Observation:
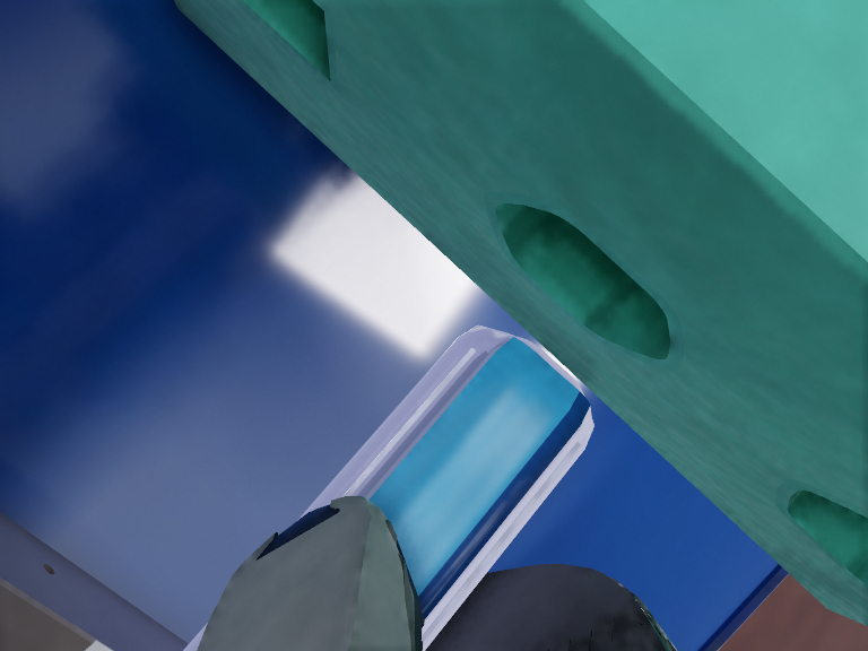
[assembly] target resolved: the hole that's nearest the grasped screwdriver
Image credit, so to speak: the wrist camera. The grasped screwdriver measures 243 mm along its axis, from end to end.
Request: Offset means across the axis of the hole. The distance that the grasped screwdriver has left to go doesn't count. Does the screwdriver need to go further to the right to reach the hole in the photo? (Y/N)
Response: N
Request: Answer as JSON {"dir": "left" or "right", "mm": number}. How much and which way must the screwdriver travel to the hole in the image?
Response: {"dir": "left", "mm": 3.7}
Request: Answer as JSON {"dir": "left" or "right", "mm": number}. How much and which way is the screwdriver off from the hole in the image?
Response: {"dir": "right", "mm": 3.7}
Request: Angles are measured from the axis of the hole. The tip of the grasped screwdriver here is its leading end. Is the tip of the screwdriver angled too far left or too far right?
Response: Too far left
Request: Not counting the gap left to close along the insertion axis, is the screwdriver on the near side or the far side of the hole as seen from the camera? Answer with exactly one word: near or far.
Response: far
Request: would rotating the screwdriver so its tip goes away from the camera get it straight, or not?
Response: no
